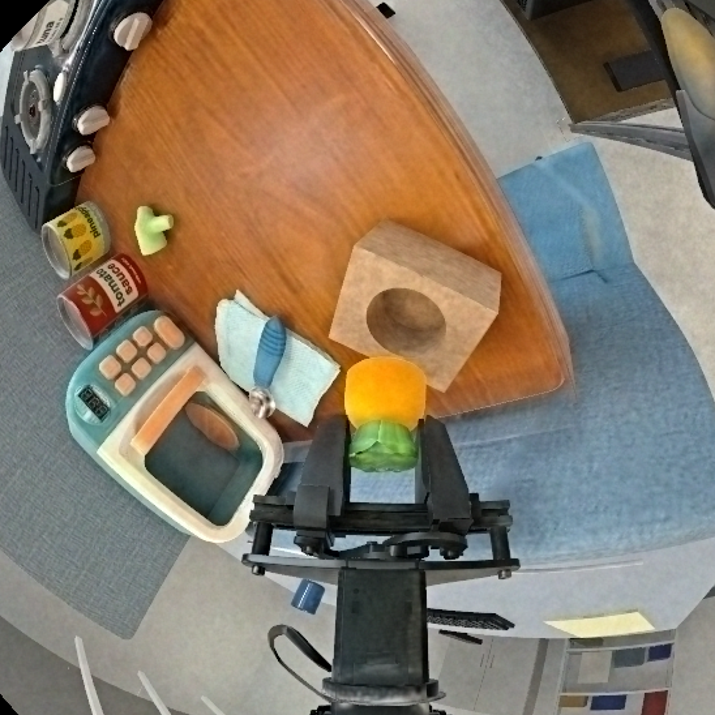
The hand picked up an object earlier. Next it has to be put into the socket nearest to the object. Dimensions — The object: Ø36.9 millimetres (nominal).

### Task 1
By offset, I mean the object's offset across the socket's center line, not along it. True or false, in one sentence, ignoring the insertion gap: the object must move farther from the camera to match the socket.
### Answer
False, it must not move farther from the camera.
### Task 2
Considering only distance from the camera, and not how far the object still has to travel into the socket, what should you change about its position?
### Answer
Move it closer to the camera
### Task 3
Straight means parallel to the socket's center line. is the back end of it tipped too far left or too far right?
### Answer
right
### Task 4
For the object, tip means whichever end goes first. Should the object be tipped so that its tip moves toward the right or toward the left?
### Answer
Its tip should move toward the right.
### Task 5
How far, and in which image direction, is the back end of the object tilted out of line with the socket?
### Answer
19° to the right
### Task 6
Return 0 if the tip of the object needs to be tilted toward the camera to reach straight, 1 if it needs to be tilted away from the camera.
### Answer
1
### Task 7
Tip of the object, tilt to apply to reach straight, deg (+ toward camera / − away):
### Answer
-13°
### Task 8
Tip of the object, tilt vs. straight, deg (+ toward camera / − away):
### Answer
13°
